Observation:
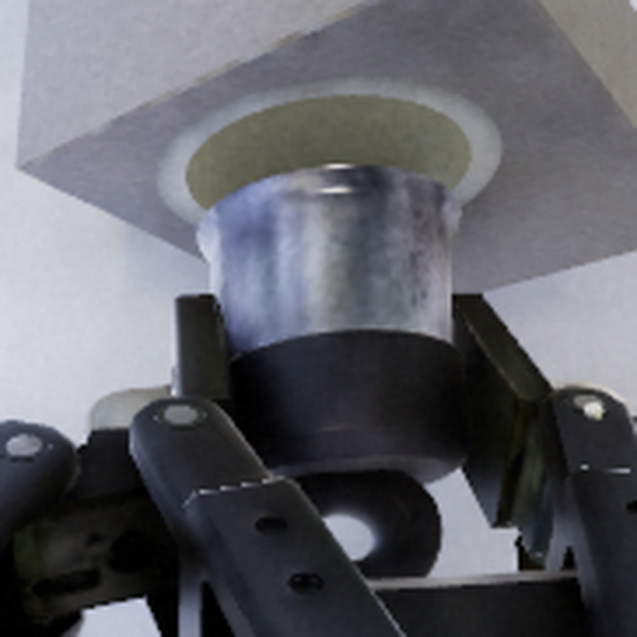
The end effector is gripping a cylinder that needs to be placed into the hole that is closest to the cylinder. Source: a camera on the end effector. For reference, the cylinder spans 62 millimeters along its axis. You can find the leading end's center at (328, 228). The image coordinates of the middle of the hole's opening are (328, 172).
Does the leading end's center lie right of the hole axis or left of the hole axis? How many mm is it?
Left, 0.5 mm
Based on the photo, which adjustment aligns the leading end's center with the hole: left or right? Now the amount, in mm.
Right, 0.5 mm
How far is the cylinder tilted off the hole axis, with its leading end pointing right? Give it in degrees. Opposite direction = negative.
-0.3
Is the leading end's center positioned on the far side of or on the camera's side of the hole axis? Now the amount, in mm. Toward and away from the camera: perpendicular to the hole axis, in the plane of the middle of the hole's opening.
Far side, 12.8 mm
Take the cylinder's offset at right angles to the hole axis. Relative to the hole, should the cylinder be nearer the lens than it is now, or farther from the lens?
Nearer
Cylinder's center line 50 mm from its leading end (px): (346, 536)
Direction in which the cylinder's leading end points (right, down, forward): [-0.01, -0.96, 0.29]
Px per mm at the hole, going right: 6.6
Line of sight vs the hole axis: 60.5 deg
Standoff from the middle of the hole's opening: 3.0 mm
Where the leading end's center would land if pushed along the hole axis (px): (327, 211)
